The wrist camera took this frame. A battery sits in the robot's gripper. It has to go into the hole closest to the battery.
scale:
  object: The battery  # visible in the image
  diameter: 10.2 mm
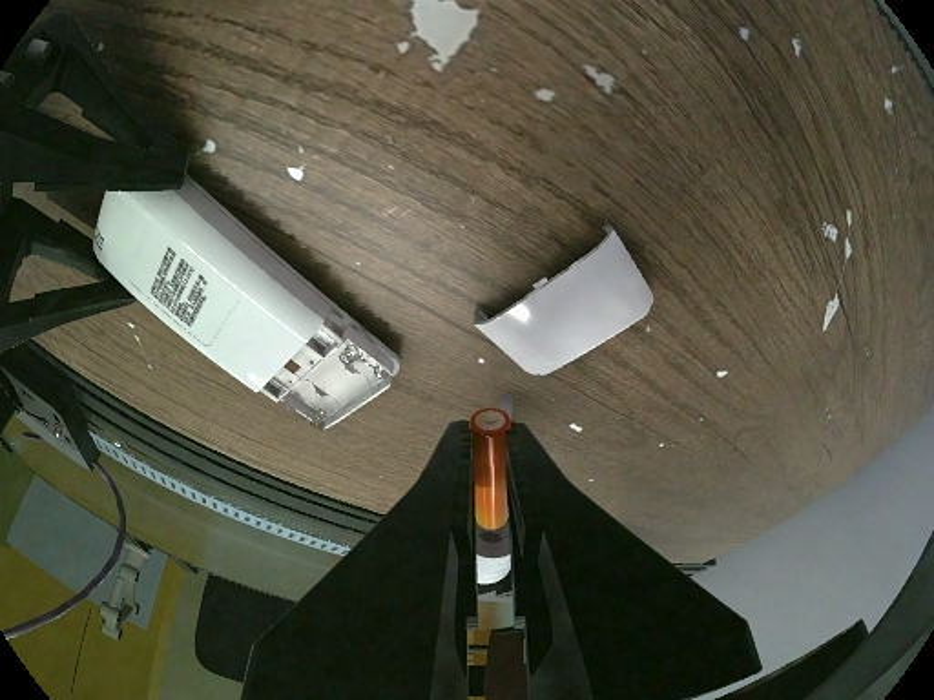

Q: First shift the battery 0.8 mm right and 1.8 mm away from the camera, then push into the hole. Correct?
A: Not yet. That move goes the wrong way. Swing the battery's rear end 6° right and 10° toward the camera, pivoting on its leading end. Shift the battery 0.8 mm right and 1.8 mm toward the camera. Then slide it straight in.
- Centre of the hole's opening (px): (492, 526)
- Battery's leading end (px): (491, 517)
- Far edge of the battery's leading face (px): (494, 505)
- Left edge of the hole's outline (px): (476, 523)
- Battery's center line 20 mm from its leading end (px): (491, 480)
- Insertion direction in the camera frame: [-0.02, 0.75, 0.67]
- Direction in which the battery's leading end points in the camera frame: [0.05, 0.86, 0.51]
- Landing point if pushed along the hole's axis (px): (490, 521)
